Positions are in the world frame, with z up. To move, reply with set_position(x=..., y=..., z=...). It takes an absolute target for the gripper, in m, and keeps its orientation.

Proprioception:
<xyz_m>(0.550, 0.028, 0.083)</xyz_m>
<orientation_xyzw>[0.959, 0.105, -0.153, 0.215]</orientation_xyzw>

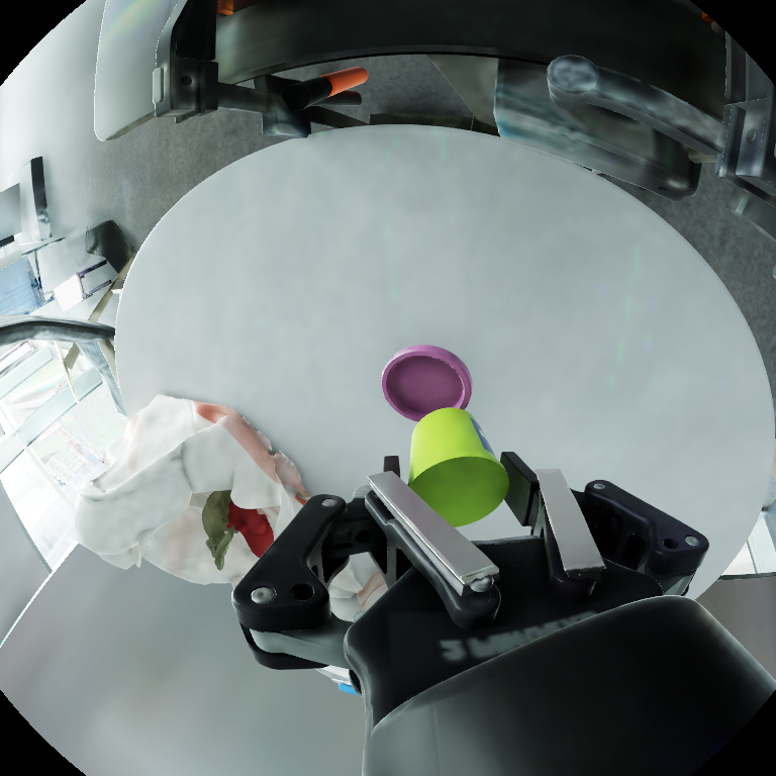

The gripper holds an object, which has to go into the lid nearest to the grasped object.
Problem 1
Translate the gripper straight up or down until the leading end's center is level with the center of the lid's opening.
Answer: set_position(x=0.550, y=0.028, z=0.075)

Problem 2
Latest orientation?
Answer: [0.959, 0.105, -0.153, 0.215]

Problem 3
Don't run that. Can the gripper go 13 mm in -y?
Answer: set_position(x=0.550, y=0.015, z=0.083)
